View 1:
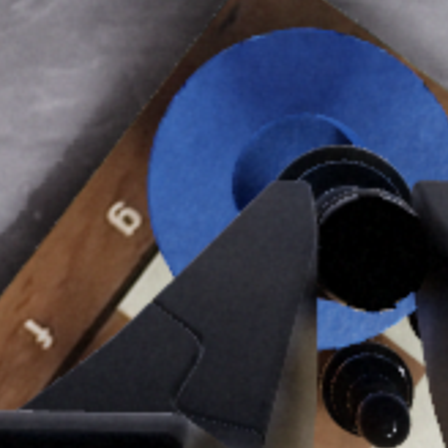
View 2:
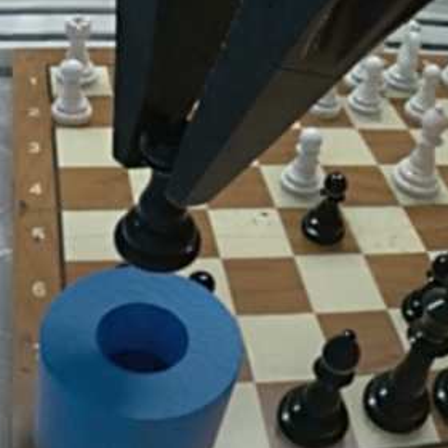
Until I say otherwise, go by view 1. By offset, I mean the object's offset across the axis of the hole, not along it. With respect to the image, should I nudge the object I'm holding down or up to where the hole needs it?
up
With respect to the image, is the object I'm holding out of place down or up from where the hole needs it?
down
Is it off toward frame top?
No
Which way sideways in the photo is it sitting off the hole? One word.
right
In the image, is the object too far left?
No
